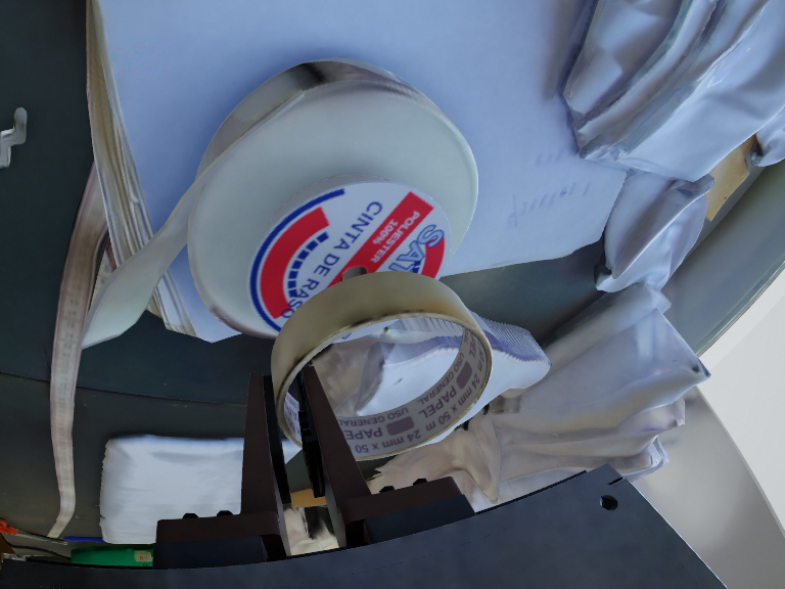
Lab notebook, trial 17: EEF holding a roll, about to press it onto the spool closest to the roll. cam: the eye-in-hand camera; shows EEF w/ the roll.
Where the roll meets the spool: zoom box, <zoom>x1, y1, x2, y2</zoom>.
<zoom>110, 90, 560, 540</zoom>
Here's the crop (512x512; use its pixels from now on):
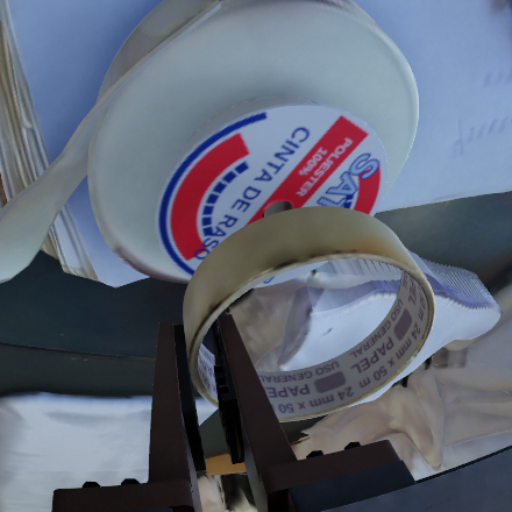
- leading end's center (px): (300, 304)
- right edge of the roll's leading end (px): (407, 259)
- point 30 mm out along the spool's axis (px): (312, 284)
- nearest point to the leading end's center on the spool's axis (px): (300, 260)
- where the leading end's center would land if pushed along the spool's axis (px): (281, 259)
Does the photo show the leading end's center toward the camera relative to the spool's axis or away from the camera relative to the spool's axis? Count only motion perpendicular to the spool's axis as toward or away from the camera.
away
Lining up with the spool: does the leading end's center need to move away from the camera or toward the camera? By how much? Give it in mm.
toward, 24 mm
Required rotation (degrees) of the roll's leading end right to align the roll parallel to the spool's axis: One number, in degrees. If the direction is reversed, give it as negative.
-2
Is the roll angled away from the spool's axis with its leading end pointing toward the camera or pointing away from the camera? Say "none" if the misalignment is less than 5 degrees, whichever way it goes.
away
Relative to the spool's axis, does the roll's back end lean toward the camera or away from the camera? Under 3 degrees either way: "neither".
toward
